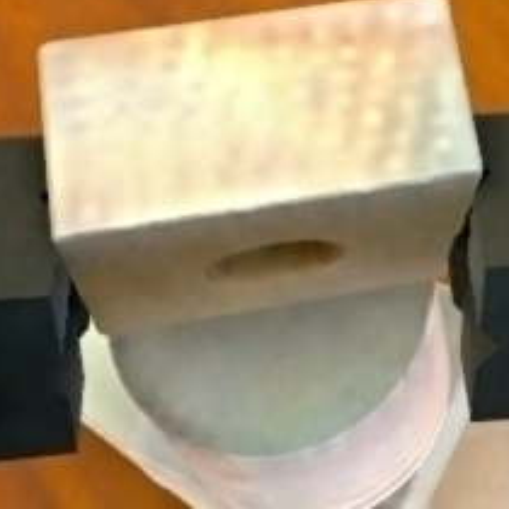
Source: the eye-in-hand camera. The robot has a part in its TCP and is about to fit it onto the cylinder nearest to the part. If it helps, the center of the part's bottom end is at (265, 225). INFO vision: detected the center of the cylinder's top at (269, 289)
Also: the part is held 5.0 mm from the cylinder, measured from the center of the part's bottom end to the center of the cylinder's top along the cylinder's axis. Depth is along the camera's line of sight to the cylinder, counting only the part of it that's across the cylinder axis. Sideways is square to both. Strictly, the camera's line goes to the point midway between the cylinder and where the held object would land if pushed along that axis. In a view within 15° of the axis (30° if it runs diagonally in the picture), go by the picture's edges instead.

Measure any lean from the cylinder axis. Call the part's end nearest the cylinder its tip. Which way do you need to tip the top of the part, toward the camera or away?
away
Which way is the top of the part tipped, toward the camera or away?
toward
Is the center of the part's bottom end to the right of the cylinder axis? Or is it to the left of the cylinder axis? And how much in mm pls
right, 1.9 mm
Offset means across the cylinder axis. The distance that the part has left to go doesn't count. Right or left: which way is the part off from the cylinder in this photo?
It's off to the right.
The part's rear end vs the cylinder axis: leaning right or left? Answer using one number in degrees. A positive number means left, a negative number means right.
-6
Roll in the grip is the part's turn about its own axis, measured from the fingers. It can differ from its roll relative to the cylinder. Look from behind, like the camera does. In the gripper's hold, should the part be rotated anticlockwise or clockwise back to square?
It should be rotated clockwise by 6 degrees.
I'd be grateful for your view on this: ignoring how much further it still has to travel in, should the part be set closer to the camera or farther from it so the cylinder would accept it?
closer
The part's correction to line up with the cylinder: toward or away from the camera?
Toward
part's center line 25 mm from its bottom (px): (260, 125)
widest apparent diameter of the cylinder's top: 342 px
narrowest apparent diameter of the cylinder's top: 312 px
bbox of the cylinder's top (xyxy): [103, 137, 433, 460]
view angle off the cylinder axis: 20°
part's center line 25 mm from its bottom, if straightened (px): (212, 102)
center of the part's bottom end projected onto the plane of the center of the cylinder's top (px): (273, 245)
